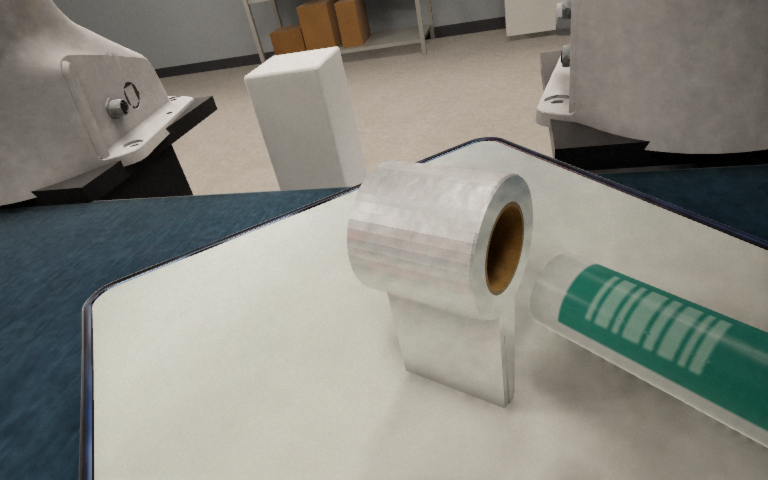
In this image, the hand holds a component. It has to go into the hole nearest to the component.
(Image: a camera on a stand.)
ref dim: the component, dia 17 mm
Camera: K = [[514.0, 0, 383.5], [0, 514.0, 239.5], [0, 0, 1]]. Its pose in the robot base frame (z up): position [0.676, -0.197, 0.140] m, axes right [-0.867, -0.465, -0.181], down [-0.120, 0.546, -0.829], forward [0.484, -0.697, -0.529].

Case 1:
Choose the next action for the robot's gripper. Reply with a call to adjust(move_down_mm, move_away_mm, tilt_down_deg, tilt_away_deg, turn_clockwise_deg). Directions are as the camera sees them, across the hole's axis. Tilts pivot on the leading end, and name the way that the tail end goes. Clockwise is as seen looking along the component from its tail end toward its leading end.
adjust(-6.2, -3.7, -11, 14, 0)
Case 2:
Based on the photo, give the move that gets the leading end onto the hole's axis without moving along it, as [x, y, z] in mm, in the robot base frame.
[-0.1, -1.1, 7.2]
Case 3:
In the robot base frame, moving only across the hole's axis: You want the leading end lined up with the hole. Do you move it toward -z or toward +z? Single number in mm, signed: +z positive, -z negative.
+7.2
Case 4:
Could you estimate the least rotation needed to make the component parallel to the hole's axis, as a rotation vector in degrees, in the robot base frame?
[0, 0, 18]
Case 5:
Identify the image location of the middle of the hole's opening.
[505, 248]
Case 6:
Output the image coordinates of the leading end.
[553, 287]
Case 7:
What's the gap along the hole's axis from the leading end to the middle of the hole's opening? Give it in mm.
11.2 mm
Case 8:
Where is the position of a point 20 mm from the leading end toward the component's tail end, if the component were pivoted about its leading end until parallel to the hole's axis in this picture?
[652, 310]
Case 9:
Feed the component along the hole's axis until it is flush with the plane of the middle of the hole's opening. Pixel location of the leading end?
[505, 276]
